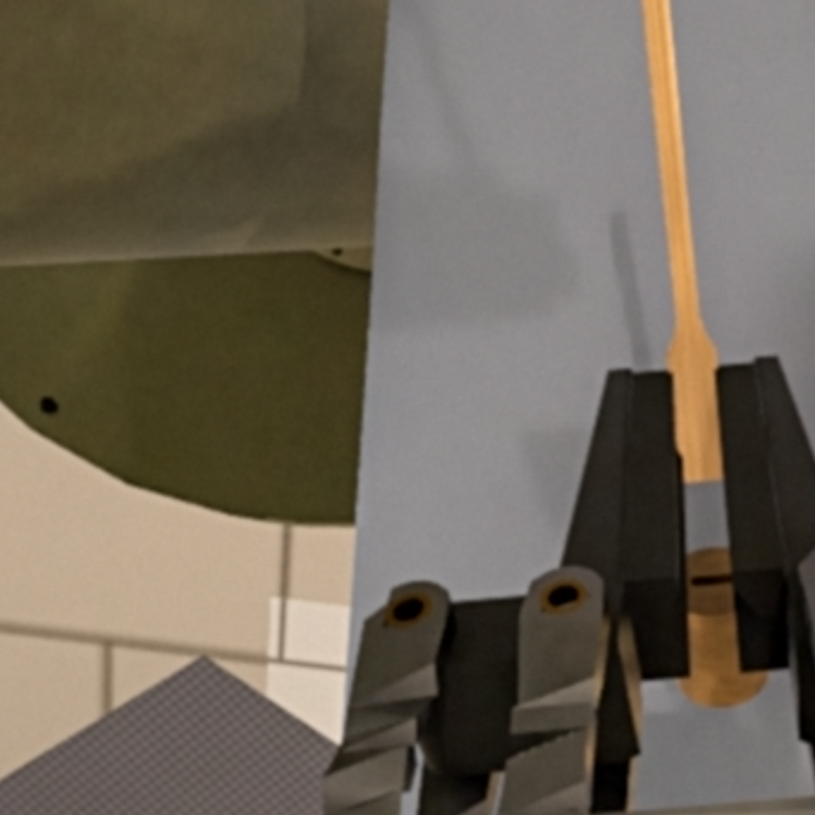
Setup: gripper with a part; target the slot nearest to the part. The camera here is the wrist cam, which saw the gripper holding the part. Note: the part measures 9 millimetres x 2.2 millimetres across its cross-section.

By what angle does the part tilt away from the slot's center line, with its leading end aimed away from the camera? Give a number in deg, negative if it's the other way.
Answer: 0

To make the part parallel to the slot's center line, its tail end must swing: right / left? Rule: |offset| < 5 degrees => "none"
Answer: none

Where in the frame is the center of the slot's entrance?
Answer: (713,580)

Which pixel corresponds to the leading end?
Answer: (704,477)

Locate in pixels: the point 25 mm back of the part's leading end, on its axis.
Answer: (693,367)

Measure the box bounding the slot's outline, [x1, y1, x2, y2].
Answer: [690, 573, 737, 586]

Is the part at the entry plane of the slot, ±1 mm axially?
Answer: No

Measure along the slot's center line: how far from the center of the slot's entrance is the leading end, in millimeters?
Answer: 29 mm

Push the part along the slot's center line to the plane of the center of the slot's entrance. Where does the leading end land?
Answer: (714,585)

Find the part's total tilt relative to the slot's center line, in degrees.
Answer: 0 degrees
